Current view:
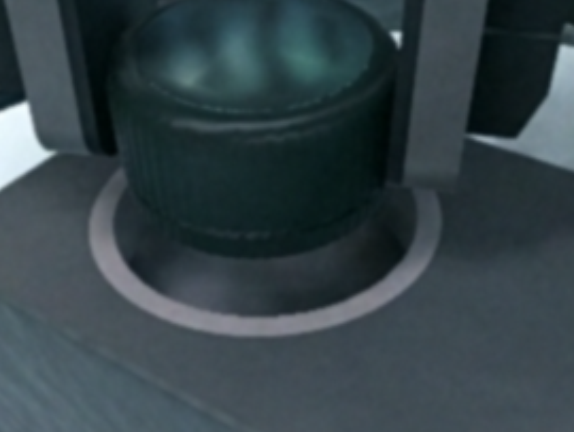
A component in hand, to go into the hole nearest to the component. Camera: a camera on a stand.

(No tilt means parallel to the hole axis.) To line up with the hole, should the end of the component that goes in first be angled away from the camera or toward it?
toward
